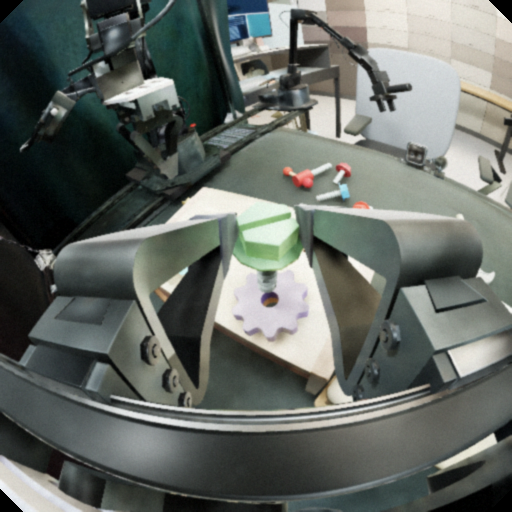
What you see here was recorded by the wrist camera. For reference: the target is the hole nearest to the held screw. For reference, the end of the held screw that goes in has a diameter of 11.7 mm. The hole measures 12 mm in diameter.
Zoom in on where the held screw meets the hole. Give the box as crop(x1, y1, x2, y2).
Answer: crop(210, 240, 310, 340)
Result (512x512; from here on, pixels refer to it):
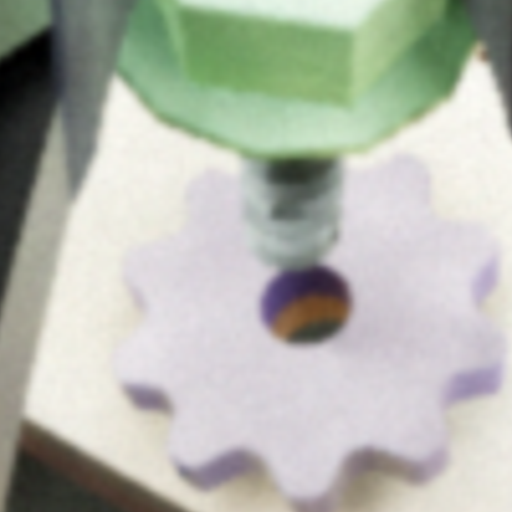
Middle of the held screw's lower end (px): [288, 234]
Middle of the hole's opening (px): [305, 303]
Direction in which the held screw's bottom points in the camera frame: [0.04, 0.58, 0.82]
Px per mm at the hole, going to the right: 7.8
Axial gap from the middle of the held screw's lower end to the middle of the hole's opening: 12 mm
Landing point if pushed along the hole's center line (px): [301, 281]
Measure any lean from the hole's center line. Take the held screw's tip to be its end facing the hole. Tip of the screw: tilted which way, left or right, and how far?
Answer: 7° to the left
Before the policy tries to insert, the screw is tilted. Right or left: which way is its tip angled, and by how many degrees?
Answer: Left, 7 degrees
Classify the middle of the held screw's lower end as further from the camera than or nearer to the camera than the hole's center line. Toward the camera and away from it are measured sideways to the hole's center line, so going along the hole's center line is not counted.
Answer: Further
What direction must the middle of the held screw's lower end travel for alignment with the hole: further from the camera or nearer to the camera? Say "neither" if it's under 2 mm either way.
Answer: Nearer
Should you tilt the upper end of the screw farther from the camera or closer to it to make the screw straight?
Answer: farther
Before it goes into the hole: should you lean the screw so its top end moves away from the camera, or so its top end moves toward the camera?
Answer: away
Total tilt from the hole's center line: 9 deg
